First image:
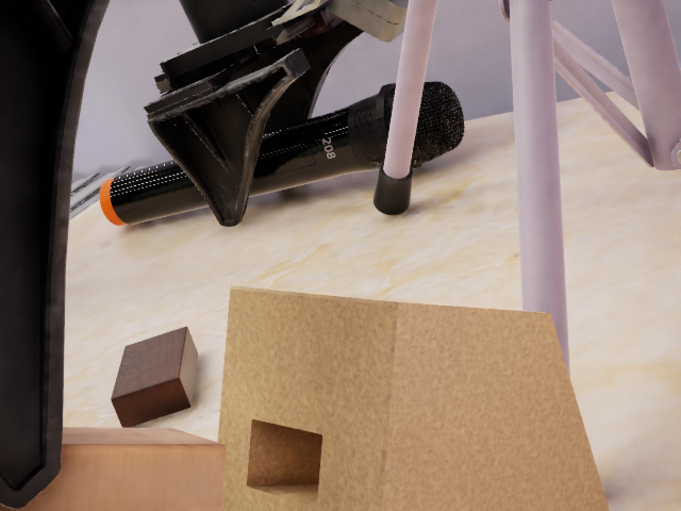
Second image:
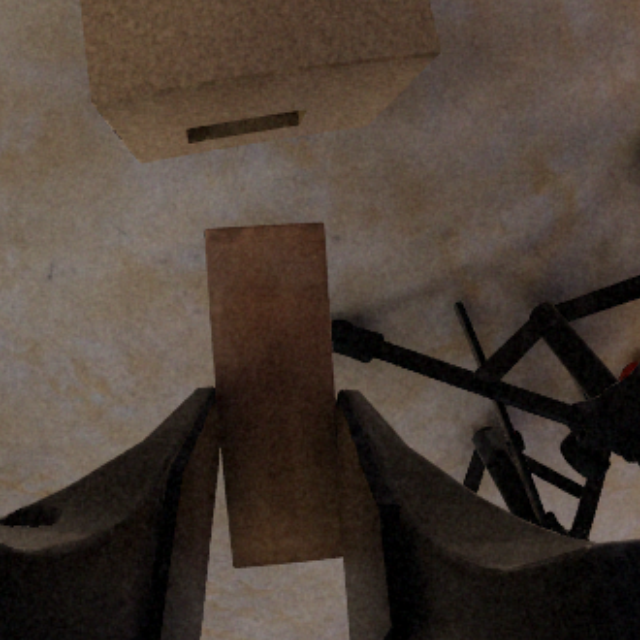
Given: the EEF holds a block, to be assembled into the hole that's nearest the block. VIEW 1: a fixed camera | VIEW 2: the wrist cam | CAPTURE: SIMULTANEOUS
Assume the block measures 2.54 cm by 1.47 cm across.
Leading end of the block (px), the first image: (196, 470)
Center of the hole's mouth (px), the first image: (283, 461)
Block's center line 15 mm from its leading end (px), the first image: (130, 471)
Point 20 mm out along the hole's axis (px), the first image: (207, 463)
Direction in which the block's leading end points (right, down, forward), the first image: [0.84, 0.07, 0.53]
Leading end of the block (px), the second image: (262, 227)
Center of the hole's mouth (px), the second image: (245, 126)
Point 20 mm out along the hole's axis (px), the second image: (260, 215)
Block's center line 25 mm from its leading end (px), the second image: (270, 340)
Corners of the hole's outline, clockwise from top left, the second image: (184, 129), (307, 109), (299, 125), (188, 143)
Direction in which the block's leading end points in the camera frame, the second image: [-0.06, -1.00, -0.04]
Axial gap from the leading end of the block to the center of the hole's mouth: 22.5 mm
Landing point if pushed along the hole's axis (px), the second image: (245, 128)
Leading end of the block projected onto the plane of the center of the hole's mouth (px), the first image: (283, 468)
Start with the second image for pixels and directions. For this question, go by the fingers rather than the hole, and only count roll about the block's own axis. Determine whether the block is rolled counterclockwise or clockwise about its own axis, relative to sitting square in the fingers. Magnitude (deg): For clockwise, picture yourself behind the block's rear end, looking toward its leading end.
Clockwise, 6°
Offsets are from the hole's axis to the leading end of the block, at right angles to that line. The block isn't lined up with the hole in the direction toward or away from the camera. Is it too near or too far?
Too far
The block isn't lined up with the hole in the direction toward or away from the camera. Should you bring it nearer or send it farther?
Nearer
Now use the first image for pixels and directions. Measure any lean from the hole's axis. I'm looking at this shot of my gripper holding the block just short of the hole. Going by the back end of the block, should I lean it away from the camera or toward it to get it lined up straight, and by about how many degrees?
Toward the camera, 7°
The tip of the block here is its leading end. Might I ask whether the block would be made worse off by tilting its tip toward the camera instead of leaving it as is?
Yes
